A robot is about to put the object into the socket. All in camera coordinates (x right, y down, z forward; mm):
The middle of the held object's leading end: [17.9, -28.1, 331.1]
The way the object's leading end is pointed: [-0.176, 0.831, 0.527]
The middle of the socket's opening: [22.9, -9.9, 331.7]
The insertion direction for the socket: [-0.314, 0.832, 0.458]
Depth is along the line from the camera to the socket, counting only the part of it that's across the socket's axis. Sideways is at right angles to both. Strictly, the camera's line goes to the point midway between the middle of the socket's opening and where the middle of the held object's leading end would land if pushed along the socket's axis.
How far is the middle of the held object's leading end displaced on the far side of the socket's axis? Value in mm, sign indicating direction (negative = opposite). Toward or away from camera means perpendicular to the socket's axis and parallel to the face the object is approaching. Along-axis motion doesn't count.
6
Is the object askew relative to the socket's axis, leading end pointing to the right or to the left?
right
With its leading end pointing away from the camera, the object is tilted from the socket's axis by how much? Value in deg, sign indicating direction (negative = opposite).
5
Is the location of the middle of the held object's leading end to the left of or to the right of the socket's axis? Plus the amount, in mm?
11 mm left
